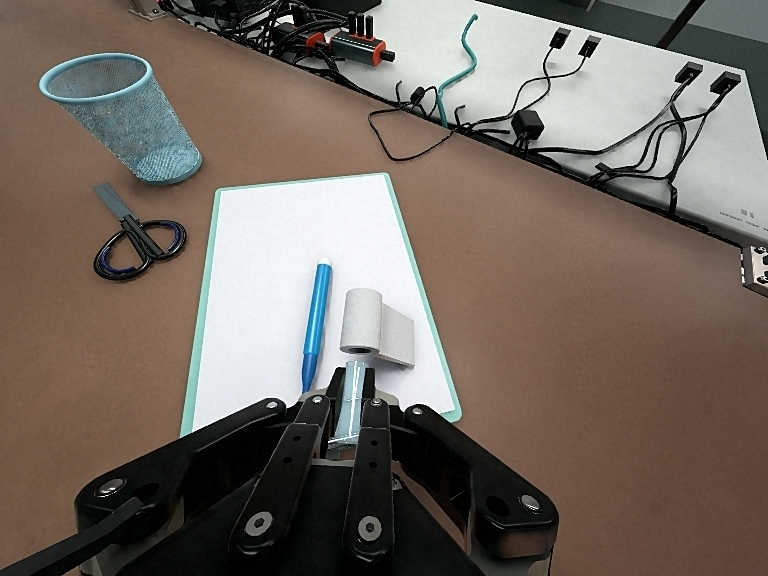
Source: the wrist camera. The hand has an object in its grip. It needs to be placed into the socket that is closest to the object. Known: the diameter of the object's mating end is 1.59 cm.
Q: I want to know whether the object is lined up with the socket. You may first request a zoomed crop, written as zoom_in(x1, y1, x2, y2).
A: zoom_in(290, 320, 430, 460)
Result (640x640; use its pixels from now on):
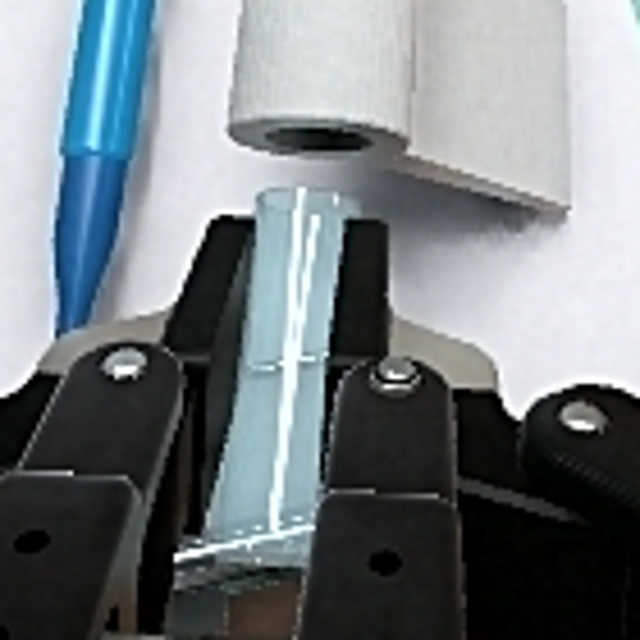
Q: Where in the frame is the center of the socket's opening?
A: x=318, y=140
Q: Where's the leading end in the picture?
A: x=308, y=202
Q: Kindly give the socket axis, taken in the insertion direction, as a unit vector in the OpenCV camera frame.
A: [0.04, -0.89, 0.46]
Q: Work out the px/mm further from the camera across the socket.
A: 1.4
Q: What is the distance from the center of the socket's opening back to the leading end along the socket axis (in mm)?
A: 10 mm
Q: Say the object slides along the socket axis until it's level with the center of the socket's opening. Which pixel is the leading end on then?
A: x=314, y=135
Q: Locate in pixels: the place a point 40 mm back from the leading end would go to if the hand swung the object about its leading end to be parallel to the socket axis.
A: x=281, y=517
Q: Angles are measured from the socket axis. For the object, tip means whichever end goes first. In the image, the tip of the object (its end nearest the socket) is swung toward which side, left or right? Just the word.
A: right
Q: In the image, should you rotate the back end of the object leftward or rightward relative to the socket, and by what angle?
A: Rightward, 2°
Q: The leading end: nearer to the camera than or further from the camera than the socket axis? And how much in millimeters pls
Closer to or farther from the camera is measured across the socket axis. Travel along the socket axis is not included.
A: Hard to tell from this view: probably between 13 mm nearer and 1 mm further. I'd look again from closer, or from another side.
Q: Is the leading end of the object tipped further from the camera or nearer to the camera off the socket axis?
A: further
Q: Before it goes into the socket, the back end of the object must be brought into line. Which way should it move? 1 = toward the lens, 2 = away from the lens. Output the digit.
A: 2
